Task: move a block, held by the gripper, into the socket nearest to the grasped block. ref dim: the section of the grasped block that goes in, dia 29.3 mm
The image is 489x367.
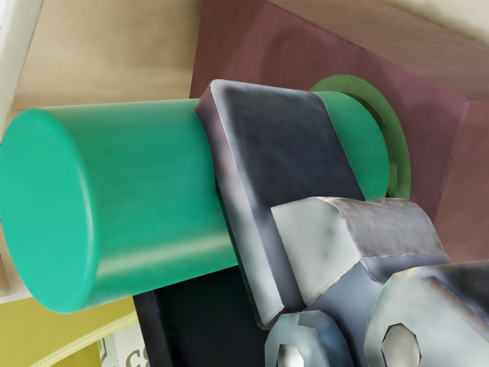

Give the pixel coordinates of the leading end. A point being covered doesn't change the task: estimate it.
(336, 161)
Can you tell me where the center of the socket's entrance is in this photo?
(343, 168)
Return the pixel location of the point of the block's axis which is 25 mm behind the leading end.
(240, 180)
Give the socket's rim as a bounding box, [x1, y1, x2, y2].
[297, 92, 396, 243]
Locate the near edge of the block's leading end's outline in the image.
(390, 153)
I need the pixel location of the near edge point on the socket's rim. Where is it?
(396, 161)
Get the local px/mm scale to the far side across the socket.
2.9
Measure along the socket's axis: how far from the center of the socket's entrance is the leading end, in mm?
10 mm
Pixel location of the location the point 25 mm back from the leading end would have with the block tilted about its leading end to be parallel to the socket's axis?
(230, 175)
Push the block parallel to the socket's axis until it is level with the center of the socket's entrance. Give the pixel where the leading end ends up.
(370, 157)
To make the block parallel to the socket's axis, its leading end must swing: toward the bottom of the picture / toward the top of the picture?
Down
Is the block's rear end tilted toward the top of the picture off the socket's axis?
No
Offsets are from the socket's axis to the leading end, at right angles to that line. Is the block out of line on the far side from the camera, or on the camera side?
On the camera side, 9 mm.
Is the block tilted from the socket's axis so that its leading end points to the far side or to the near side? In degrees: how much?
6° to the far side
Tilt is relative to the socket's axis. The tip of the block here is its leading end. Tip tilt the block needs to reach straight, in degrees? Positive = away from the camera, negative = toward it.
-6°
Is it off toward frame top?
Yes
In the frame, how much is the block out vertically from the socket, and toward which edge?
2 mm, toward the top edge
